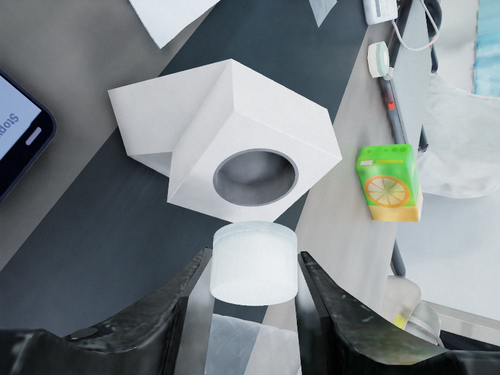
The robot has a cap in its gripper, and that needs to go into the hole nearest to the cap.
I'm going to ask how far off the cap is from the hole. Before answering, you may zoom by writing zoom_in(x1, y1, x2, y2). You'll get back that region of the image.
zoom_in(120, 70, 370, 320)
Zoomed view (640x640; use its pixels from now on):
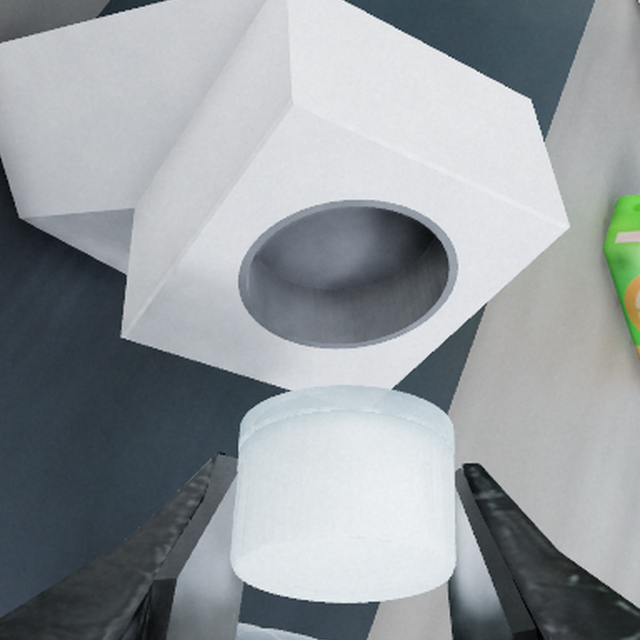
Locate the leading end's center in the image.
[346, 434]
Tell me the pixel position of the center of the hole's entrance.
[348, 280]
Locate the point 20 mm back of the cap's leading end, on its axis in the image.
[343, 568]
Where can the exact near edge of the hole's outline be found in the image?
[342, 206]
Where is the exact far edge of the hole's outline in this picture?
[353, 343]
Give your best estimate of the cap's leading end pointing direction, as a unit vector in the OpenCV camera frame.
[0.03, -0.85, 0.53]
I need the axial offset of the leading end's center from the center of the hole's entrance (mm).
24.7 mm
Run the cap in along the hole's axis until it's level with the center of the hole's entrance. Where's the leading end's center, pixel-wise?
[336, 308]
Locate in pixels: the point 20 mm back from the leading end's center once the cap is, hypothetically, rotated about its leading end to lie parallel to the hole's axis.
[356, 559]
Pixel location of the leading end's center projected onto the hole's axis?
[359, 408]
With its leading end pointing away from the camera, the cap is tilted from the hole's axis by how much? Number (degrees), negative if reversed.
-8
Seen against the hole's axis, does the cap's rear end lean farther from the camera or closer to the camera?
Farther
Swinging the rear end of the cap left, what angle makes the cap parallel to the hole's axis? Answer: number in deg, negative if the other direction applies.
-5
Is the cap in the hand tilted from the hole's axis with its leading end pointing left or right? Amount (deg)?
Right, 5°
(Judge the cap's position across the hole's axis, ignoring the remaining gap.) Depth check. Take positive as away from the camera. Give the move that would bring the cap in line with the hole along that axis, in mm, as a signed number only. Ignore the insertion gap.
-6.5
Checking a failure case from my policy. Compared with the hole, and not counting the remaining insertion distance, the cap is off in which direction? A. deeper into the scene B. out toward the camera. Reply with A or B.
A
